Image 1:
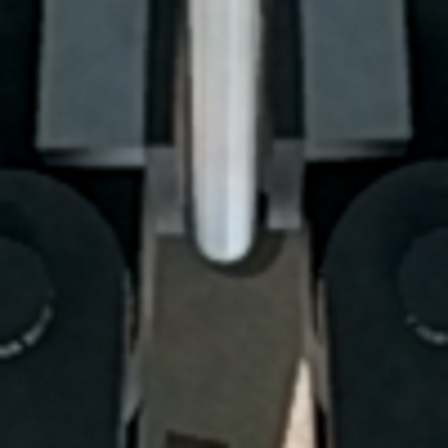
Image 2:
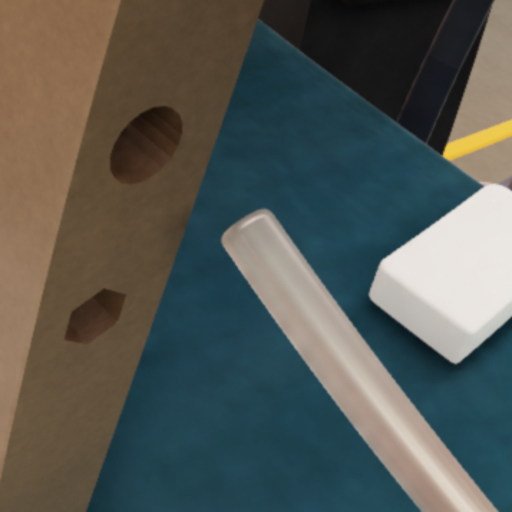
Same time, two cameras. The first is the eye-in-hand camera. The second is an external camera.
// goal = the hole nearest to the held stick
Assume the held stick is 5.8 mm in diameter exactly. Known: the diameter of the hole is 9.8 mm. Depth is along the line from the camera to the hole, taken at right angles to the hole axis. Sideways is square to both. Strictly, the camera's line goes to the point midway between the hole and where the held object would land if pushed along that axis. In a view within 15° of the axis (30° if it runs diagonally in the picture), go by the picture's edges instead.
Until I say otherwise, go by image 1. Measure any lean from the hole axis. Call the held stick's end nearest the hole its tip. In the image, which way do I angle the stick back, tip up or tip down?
Tip up
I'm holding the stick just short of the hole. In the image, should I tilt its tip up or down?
Up
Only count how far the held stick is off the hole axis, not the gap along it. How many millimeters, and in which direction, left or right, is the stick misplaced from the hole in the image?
2 mm, left
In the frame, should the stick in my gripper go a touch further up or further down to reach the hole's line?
down
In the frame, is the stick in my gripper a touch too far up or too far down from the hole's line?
up
